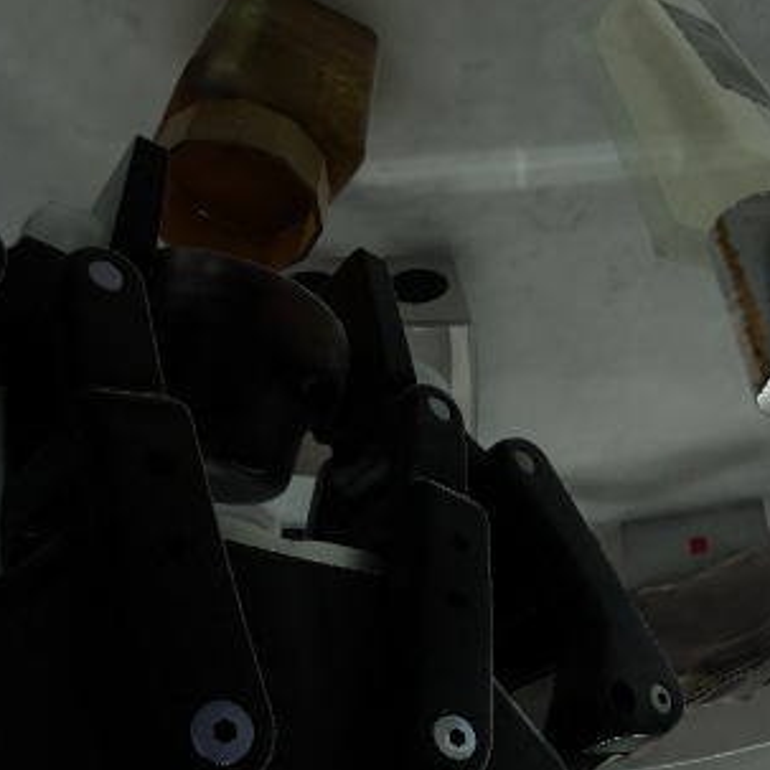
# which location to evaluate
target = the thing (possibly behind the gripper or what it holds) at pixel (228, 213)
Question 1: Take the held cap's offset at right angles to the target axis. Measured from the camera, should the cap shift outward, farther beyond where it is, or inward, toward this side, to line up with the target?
Inward

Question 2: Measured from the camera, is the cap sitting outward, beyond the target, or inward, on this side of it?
Outward

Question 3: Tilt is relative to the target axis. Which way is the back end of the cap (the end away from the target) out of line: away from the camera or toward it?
Away from the camera

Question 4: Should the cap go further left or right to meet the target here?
left

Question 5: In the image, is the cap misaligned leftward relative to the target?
No
